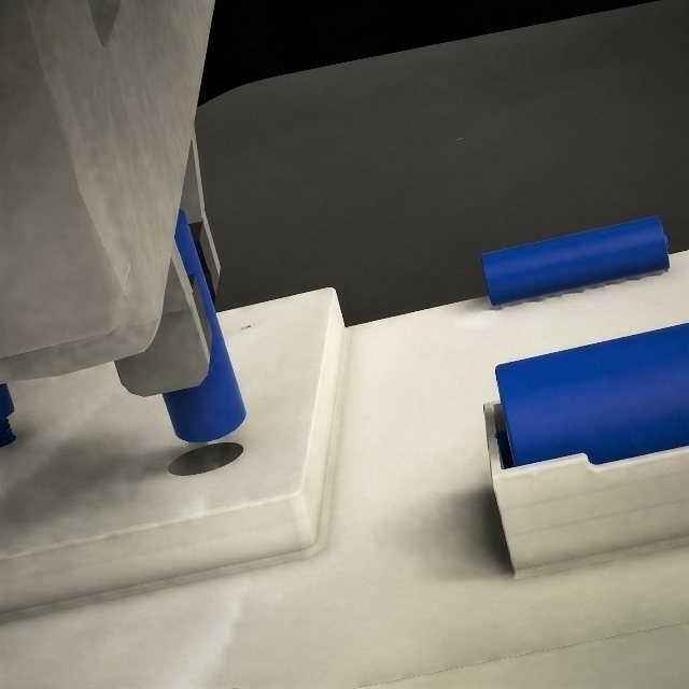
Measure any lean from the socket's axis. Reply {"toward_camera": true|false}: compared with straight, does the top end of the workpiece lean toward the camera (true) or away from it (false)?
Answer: {"toward_camera": true}
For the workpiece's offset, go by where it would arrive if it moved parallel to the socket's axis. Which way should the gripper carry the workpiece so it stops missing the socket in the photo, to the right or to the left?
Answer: It should carry it to the left.
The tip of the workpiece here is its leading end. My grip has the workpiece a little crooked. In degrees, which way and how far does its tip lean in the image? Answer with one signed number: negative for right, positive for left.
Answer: -2°
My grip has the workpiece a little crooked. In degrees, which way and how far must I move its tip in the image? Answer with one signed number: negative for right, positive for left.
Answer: 2°
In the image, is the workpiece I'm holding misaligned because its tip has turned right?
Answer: Yes
